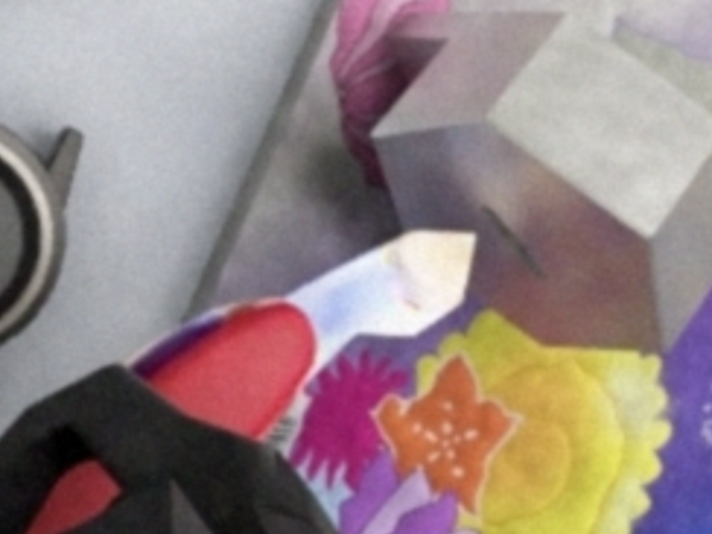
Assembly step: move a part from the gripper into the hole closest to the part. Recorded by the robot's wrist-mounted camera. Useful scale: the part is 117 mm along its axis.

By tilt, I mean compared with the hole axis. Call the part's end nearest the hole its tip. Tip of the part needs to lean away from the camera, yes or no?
No
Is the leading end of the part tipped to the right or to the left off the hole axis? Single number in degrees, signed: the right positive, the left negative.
13
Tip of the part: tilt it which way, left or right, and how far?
13° to the left
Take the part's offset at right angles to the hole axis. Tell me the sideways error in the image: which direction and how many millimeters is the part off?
Left, 5.6 mm
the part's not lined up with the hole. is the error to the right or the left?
to the left
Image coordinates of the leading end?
[475, 234]
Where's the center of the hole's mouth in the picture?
[515, 244]
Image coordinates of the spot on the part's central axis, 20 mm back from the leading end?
[377, 310]
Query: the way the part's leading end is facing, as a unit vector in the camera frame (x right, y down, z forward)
[0.74, -0.54, 0.39]
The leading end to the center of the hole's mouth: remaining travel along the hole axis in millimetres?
2.3 mm
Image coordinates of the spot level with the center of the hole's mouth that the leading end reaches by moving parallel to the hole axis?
[483, 223]
